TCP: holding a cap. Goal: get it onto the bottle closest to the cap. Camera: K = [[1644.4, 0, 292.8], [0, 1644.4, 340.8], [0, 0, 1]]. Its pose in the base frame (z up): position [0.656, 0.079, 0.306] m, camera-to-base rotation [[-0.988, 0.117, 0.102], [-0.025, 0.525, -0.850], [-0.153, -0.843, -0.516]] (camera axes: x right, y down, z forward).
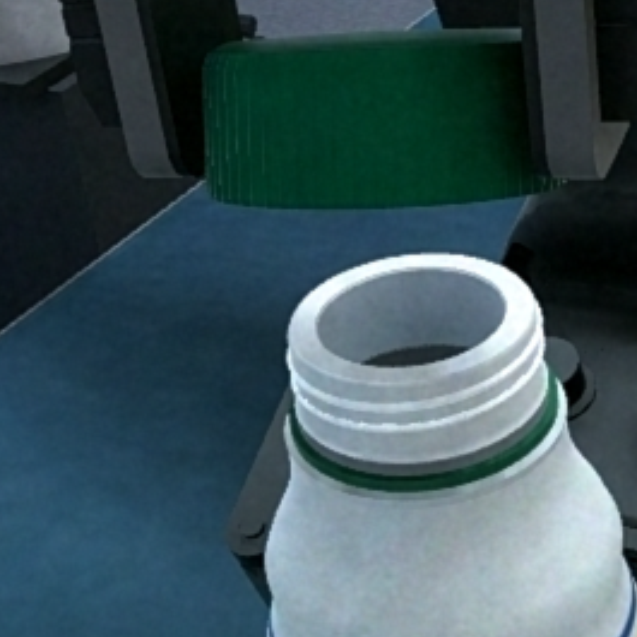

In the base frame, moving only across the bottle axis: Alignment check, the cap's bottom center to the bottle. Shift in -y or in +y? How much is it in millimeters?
19.8 mm -y
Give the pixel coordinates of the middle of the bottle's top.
[410, 314]
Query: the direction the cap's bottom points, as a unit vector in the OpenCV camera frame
[0.05, 0.98, 0.20]
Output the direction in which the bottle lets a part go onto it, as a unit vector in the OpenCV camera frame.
[0.15, 0.84, 0.52]
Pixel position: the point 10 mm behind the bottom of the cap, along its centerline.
[383, 100]
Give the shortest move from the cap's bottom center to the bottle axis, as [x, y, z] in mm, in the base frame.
[-0.1, -19.8, 0.0]
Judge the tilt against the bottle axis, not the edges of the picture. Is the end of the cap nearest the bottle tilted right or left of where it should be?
left
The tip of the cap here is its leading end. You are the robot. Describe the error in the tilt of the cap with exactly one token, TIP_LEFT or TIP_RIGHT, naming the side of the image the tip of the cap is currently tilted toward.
TIP_LEFT
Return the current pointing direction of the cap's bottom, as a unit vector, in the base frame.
[0.09, 0.34, -0.94]
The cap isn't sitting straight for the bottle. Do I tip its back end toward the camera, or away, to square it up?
Toward
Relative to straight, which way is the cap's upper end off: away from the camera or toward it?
Its upper end is off away from the camera.
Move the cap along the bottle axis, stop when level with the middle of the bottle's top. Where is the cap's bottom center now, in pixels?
[415, 394]
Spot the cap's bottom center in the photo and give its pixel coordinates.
[386, 186]
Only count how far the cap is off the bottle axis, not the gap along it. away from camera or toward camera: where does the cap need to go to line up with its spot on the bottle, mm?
away from camera, 19.8 mm
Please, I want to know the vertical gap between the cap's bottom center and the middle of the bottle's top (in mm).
29.4
